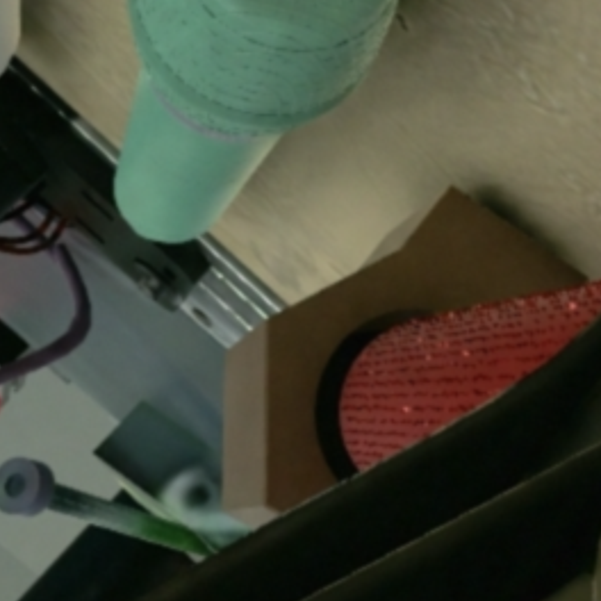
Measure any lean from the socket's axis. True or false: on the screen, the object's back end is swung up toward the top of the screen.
False
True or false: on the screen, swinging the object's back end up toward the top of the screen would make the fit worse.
False
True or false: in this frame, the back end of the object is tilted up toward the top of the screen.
False
